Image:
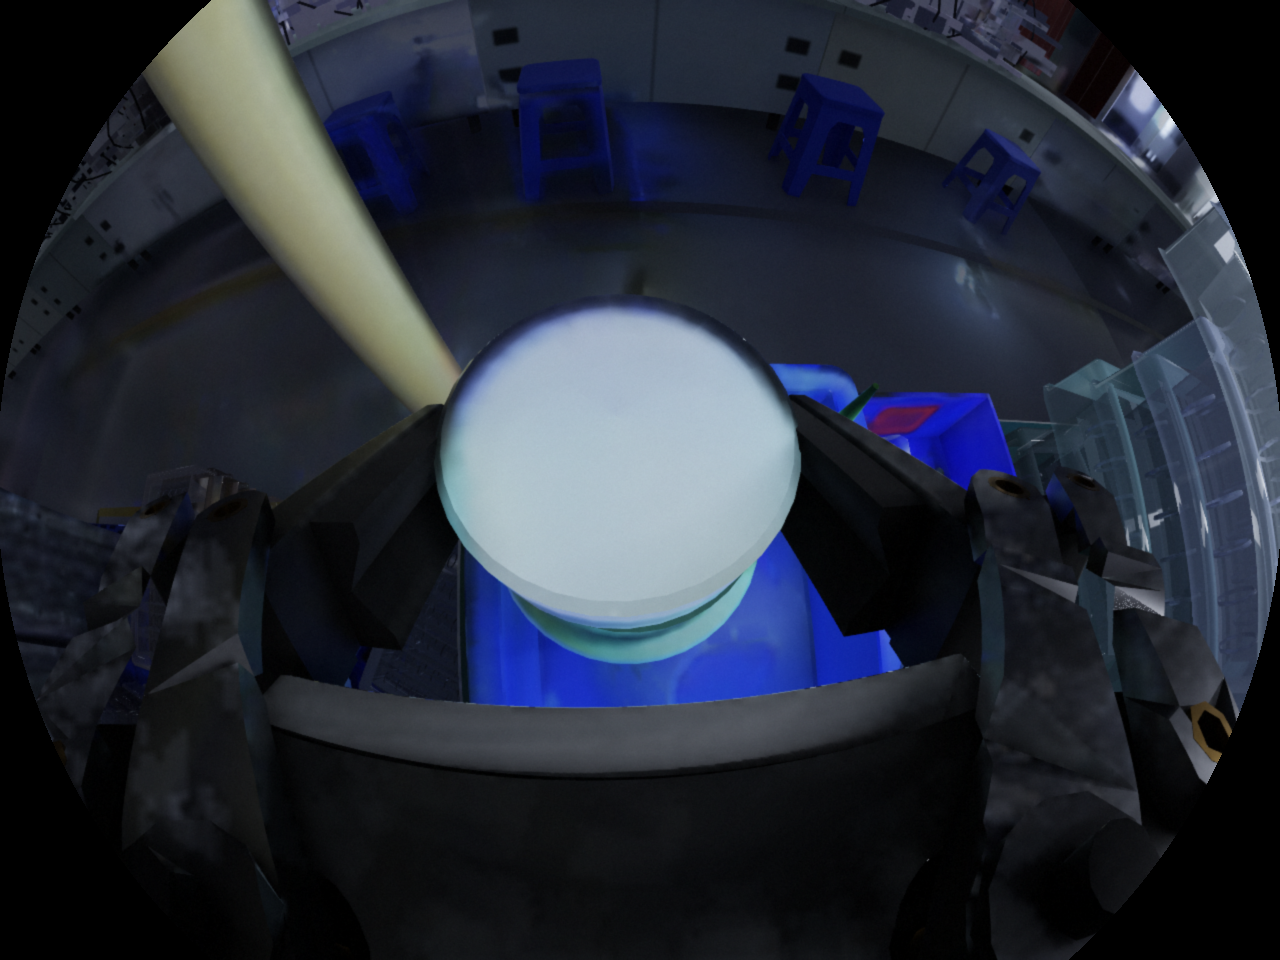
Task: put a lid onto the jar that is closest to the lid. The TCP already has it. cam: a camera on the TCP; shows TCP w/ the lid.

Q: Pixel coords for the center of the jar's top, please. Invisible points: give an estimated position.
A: (630, 492)
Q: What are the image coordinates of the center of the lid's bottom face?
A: (618, 467)
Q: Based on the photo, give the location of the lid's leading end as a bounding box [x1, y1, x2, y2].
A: [465, 348, 772, 627]
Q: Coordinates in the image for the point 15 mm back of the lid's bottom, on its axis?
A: (616, 430)
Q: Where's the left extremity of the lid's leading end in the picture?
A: (466, 467)
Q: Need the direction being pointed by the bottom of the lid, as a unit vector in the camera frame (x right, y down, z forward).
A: [-0.03, 0.42, 0.91]
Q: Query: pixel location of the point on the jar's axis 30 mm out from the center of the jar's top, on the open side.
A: (633, 437)
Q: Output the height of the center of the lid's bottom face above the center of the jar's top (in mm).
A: 5.6 mm
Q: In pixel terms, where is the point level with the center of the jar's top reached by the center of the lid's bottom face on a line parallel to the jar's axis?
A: (618, 476)
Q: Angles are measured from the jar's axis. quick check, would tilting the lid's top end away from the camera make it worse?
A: yes
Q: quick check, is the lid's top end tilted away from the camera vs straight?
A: yes
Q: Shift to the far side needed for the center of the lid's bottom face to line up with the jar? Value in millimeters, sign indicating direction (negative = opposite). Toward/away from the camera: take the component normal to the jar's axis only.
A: -3.7
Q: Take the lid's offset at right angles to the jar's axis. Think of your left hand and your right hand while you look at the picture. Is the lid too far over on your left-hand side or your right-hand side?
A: It's too far over on the left-hand side.
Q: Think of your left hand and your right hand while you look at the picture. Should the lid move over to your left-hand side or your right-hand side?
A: It should move over to the right-hand side.
